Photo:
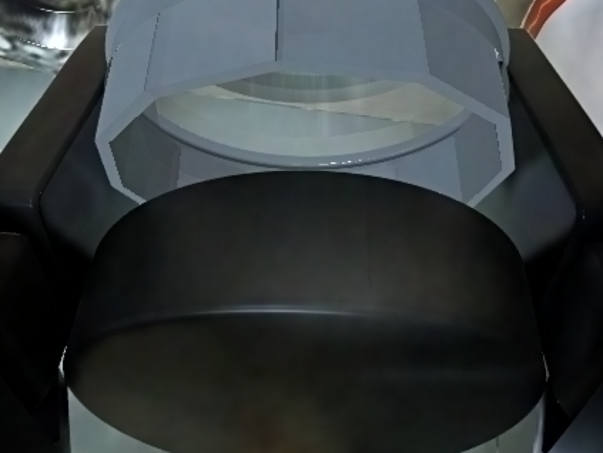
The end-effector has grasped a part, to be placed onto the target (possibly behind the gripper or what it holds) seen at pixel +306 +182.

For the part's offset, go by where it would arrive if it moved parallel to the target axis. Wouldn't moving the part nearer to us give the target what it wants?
Yes
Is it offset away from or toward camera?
Away
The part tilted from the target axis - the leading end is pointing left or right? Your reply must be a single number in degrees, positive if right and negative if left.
1
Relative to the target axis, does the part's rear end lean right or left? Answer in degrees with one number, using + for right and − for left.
-1
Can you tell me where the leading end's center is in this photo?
(308, 315)
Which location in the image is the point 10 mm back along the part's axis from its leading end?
(306, 393)
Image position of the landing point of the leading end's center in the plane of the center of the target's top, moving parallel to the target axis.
(308, 218)
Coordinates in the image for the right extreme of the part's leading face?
(517, 308)
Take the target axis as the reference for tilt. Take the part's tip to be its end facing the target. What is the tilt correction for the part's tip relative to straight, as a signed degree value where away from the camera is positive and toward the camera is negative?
-19°
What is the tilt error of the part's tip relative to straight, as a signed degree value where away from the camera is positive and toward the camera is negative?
+19°
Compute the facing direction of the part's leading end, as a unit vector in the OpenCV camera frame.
[0.04, -0.61, 0.79]
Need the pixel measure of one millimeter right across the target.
9.4
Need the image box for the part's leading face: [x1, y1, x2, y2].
[92, 168, 524, 391]
